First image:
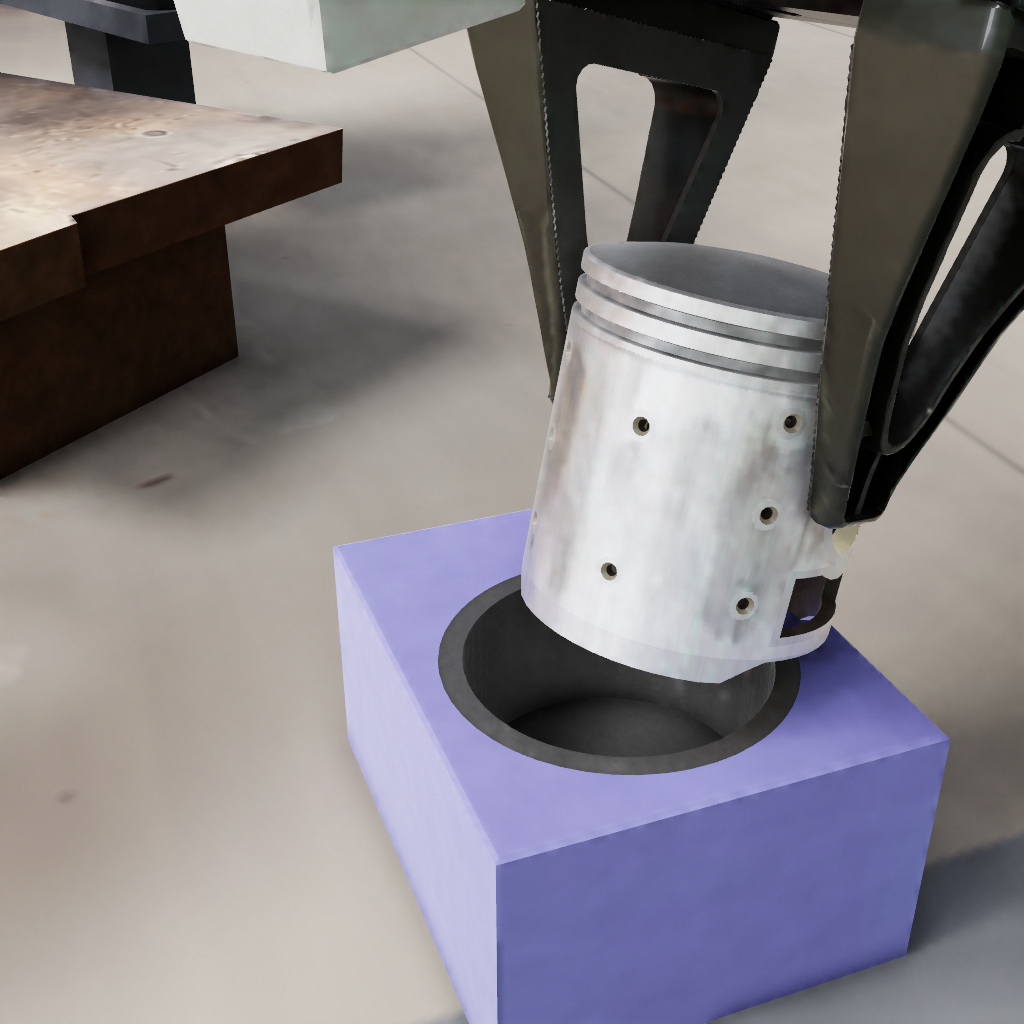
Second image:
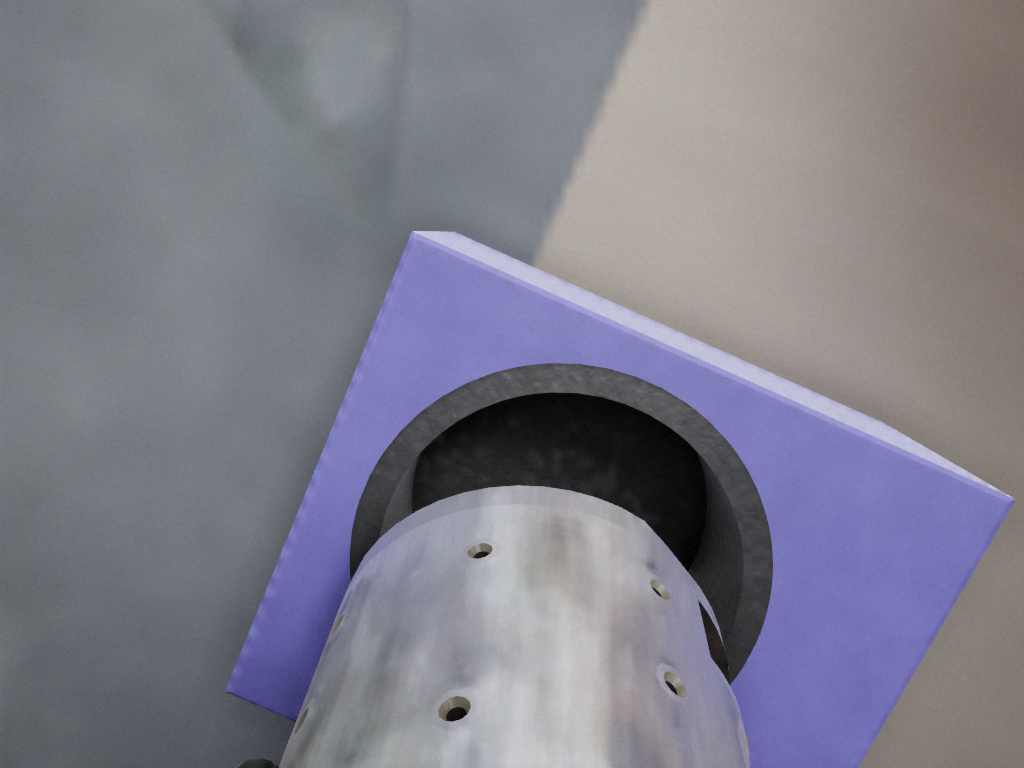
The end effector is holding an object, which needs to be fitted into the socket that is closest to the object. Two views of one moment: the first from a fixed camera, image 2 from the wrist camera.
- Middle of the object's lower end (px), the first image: (670, 609)
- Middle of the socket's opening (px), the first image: (617, 655)
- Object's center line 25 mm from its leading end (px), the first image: (702, 476)
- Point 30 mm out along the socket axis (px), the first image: (624, 507)
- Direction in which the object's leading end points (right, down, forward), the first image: [-0.17, 0.92, 0.34]
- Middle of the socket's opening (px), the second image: (558, 571)
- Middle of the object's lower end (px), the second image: (527, 648)
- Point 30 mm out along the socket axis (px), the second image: (559, 676)
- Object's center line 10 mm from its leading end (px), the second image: (523, 701)
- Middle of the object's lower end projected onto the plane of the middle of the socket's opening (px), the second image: (528, 623)
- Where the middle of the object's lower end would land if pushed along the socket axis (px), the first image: (667, 646)
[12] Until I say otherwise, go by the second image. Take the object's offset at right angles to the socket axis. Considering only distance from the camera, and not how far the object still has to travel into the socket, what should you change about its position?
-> Move it closer to the camera
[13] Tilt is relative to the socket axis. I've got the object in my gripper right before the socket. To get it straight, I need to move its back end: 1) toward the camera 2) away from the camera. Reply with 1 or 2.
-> 1
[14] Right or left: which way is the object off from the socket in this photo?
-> It's off to the left.
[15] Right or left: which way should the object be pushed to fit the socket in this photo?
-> It should be pushed to the right.
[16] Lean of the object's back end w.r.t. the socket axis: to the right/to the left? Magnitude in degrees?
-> 0 degrees
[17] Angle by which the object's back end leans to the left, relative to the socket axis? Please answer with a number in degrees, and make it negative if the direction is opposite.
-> 0
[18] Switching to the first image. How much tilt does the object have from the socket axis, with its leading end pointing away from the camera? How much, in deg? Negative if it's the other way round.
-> -10
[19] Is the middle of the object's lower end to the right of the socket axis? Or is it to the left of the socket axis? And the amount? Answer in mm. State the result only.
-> 8.7 mm right
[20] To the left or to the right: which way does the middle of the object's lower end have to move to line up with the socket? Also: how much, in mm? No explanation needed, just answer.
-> 8.7 mm left
